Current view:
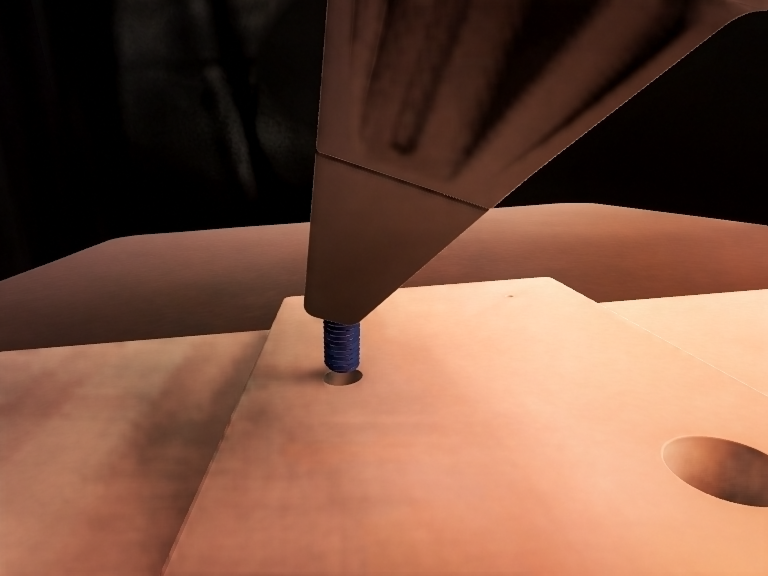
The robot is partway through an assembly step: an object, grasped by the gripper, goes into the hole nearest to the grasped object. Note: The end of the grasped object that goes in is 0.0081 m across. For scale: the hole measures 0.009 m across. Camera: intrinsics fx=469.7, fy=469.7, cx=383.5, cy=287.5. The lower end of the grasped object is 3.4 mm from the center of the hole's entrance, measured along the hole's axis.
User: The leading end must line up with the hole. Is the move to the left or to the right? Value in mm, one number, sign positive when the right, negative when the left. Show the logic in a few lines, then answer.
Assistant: Leading end at [341, 362], hole at [342, 376]
Gap along the axis ≈ 3.4 mm
Pushed straight in, it lands at [343, 376]
Its miss has a component of 0.2 px to the right
Scale that way ≈ 4.3 px/mm
Offset = 0.2 / 4.3 = 0.0 mm
Answer: 0.0

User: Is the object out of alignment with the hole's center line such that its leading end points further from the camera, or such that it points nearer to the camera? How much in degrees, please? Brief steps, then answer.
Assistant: Leading end at [341, 362]
10 mm back along its center line: [341, 326]
If it were straight, that would be at [338, 322]
The difference has a component of 3.3 px nearer to the camera
At about 1.45 px/mm, that's 3.3 / 1.45 = 2.3 mm
Its upper end leans asin(2.3 / 10) = 13° that way, so its leading end points further from the camera
Answer: Further, 13°

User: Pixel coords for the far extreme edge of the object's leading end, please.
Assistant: [341, 352]

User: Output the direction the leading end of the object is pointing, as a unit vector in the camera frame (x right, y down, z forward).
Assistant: [-0.04, 0.88, 0.47]

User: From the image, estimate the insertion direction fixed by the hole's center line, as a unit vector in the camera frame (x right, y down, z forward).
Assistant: [0.06, 0.96, 0.26]
